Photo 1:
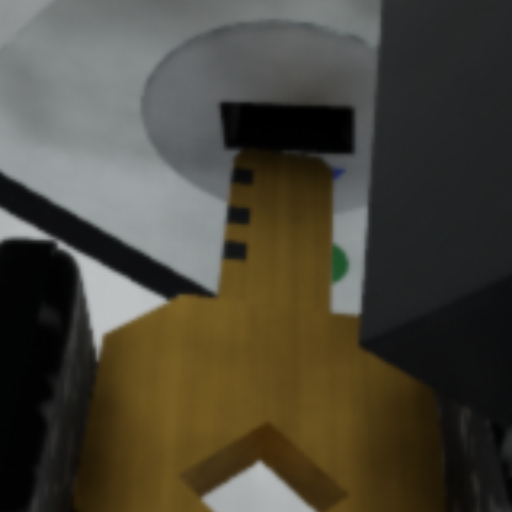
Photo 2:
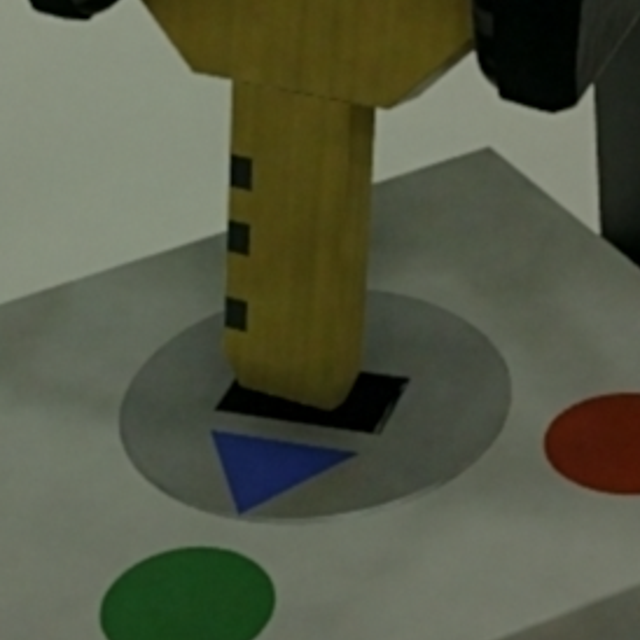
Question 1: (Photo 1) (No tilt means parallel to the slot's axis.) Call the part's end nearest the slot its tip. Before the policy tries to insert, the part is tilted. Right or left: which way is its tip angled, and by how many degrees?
Left, 2.0 degrees
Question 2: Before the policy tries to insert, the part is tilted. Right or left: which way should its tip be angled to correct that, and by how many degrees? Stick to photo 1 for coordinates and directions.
Right, 2.0 degrees
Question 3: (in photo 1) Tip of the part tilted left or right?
Left
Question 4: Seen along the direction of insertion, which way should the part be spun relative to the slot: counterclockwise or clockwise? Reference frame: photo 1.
It should be spun counterclockwise.
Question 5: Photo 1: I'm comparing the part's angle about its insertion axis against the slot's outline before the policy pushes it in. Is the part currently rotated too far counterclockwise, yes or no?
No.
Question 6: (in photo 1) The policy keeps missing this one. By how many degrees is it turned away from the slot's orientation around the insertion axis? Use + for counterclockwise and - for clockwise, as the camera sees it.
-9.1°
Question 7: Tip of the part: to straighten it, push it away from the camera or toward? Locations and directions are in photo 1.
Toward
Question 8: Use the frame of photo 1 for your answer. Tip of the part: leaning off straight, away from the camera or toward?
Away
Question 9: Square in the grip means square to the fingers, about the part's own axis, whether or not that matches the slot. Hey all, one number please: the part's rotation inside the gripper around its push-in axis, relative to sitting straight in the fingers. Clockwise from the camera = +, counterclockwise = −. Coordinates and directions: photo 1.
5.7°
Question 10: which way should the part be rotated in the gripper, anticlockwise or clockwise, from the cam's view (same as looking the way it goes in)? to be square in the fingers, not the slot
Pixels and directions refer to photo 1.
anticlockwise
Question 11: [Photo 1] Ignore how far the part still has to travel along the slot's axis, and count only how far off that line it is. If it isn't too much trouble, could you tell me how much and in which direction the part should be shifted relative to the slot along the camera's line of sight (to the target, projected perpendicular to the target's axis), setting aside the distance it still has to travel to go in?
2.8 mm toward the camera
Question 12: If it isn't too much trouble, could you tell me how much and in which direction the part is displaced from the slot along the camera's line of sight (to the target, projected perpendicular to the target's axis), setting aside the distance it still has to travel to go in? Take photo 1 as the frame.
2.8 mm away from the camera
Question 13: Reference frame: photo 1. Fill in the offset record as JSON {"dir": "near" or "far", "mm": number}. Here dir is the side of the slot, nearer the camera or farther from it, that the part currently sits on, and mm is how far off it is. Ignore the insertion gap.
{"dir": "far", "mm": 2.8}
